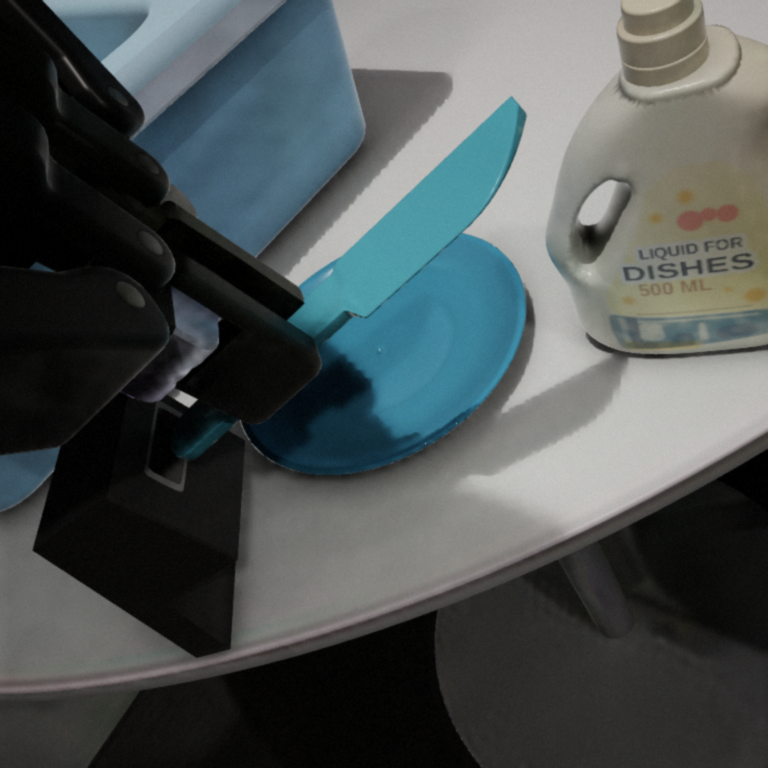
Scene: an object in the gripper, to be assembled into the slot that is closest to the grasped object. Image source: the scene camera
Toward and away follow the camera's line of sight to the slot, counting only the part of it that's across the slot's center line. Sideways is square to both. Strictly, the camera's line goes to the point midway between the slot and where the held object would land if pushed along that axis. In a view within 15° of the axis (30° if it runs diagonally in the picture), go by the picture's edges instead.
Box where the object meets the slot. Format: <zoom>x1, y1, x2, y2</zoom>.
<zoom>90, 360, 250, 520</zoom>
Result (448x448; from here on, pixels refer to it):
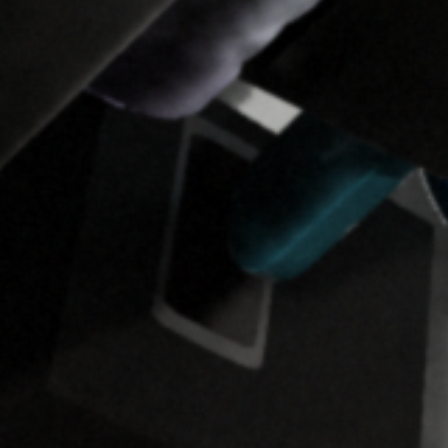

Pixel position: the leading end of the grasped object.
[239, 249]

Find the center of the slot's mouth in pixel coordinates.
[222, 238]

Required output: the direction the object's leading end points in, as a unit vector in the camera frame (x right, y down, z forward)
[-0.72, 0.61, 0.32]

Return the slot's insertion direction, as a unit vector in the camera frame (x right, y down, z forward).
[-0.75, 0.50, 0.44]

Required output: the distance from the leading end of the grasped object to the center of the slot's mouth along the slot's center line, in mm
1.4 mm

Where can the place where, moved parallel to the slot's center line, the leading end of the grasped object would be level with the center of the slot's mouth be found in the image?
[228, 256]

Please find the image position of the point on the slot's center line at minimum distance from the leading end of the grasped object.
[233, 230]

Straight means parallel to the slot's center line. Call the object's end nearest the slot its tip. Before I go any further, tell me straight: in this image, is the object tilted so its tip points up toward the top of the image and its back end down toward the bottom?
No

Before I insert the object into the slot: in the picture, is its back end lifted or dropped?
Lifted

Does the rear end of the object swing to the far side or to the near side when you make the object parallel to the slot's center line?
Near side

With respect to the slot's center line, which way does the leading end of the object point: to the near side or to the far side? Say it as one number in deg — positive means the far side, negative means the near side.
-8

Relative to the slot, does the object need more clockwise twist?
Yes.

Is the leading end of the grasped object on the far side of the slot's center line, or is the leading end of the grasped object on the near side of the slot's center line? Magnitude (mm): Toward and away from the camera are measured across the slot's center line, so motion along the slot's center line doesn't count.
Near side, 0.8 mm

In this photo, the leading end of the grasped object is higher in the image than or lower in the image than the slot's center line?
Lower

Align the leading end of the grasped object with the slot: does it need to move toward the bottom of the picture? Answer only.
No
